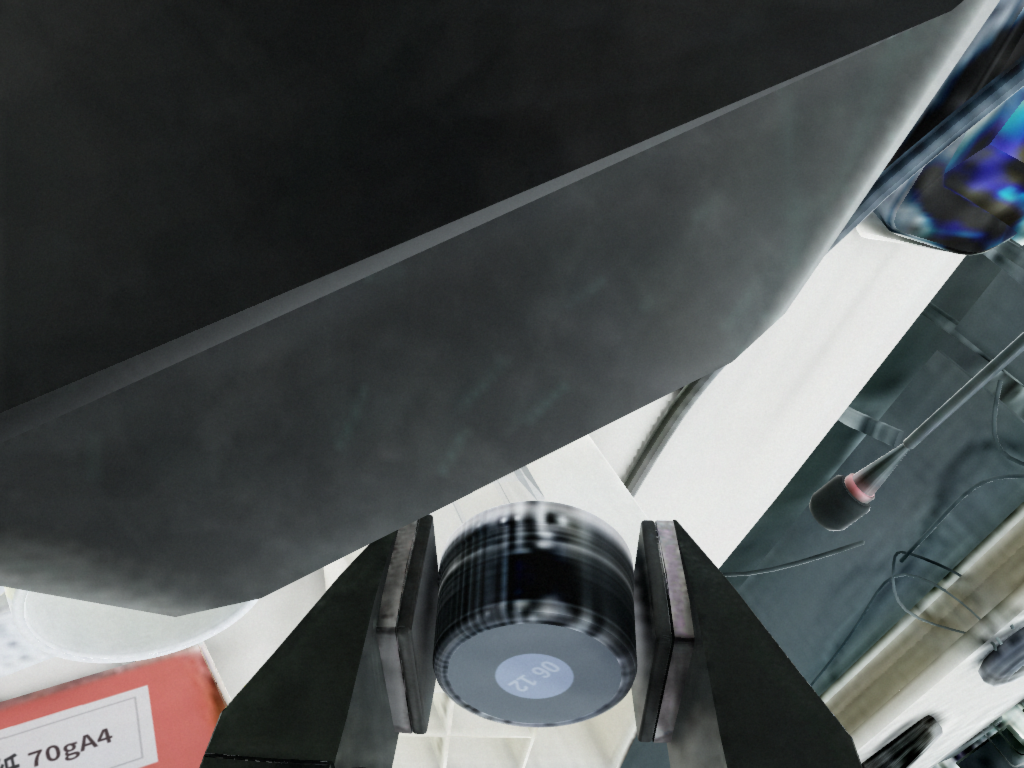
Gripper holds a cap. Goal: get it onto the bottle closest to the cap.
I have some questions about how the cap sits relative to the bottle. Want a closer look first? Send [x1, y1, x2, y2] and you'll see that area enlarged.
[360, 310, 810, 760]
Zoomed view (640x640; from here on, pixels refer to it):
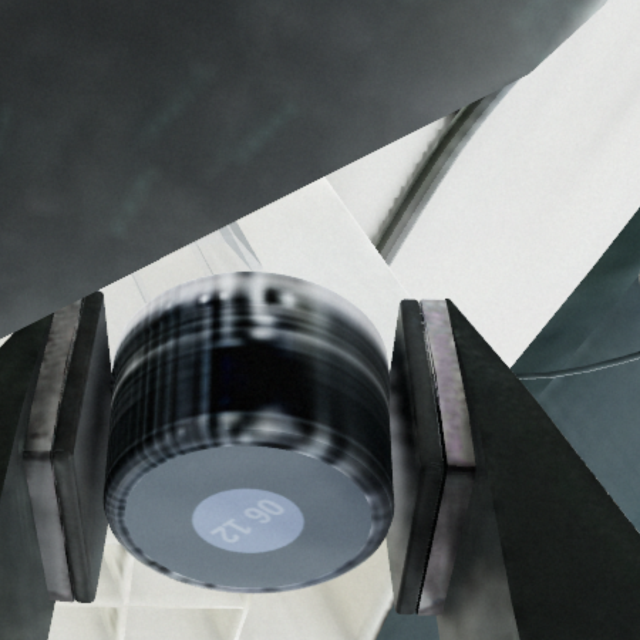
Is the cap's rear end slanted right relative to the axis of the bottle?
No
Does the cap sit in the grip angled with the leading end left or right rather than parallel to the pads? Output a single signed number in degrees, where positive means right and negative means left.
0
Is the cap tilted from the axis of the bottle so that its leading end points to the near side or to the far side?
Far side
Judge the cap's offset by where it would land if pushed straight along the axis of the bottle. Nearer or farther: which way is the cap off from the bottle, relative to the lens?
Nearer
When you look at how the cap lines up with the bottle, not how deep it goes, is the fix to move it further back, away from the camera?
Yes
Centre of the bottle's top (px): [168, 305]
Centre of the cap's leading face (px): [250, 365]
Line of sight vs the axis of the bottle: 58 degrees
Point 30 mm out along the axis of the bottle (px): [273, 516]
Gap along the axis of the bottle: 14 mm
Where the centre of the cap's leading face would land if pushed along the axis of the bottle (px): [201, 273]
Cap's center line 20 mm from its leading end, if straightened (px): [331, 517]
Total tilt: 28 degrees
